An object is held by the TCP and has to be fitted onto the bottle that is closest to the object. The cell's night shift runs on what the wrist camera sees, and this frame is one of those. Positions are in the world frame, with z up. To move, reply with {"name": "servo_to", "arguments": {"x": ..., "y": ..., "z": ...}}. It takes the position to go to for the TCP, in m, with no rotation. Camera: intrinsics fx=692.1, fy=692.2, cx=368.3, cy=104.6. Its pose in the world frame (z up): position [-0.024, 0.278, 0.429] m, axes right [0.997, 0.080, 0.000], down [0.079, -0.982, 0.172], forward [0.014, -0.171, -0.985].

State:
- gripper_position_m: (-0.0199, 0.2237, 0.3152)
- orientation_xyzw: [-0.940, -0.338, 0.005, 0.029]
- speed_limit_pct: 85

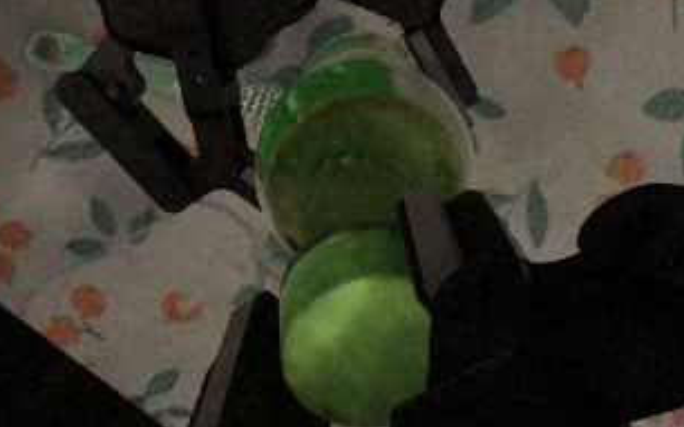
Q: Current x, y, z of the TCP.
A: (-0.0199, 0.2237, 0.3152)

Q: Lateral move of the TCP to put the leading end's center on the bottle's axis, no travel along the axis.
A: {"name": "servo_to", "arguments": {"x": -0.0203, "y": 0.2263, "z": 0.3152}}

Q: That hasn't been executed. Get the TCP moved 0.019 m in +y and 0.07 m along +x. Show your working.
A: Now at (-0.0199, 0.2237, 0.3152)
Move by (0.0700, 0.0190, 0.0000)
x: -0.0199 + 0.0700 = 0.0501
y: 0.2237 + 0.0190 = 0.2427
z: 0.3152 + 0.0000 = 0.3152
=> {"name": "servo_to", "arguments": {"x": 0.0501, "y": 0.2427, "z": 0.3152}}
